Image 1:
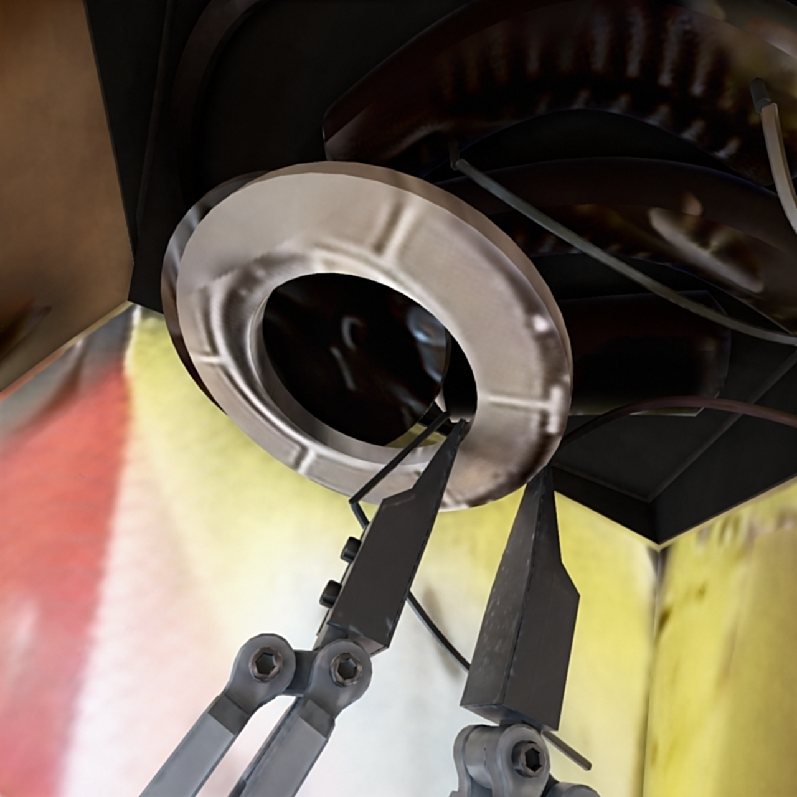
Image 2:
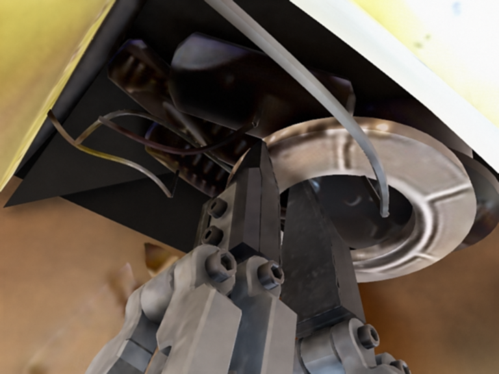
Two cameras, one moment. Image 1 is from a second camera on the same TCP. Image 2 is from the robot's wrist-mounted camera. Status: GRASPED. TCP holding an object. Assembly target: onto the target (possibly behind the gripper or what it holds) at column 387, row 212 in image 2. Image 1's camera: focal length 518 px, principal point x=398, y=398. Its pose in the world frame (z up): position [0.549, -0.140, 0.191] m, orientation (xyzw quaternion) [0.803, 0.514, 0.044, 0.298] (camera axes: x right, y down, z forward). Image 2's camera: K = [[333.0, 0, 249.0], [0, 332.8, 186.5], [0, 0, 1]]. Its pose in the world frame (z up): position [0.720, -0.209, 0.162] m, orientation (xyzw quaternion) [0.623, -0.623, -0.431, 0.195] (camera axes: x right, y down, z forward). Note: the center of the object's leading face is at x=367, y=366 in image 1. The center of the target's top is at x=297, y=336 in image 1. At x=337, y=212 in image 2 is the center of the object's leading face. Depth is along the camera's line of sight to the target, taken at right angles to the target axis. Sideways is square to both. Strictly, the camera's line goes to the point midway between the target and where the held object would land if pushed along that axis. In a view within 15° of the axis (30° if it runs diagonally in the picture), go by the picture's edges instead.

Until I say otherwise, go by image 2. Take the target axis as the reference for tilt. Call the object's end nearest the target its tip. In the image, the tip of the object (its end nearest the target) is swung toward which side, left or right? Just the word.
left

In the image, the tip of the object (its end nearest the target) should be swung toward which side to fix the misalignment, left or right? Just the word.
right

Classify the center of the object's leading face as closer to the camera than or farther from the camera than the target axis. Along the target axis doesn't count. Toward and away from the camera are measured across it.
closer

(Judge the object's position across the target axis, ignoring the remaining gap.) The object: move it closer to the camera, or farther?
Farther

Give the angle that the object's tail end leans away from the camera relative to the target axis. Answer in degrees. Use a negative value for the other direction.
-6

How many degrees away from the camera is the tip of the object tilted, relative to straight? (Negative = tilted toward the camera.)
6°

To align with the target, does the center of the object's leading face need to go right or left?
right
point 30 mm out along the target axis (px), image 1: x=249, y=388
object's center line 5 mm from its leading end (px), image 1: x=360, y=378
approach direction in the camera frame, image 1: [0.24, -0.52, 0.82]
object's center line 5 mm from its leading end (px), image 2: x=338, y=221
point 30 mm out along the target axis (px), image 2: x=383, y=269
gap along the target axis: 12.7 mm
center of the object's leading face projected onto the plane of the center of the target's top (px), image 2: x=341, y=190
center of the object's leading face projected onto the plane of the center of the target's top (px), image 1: x=380, y=345

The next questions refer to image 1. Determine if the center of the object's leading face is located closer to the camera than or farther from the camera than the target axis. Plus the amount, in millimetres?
15.1 mm closer

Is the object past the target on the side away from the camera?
No

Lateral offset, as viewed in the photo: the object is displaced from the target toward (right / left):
Right

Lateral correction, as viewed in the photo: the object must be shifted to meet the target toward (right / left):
Left
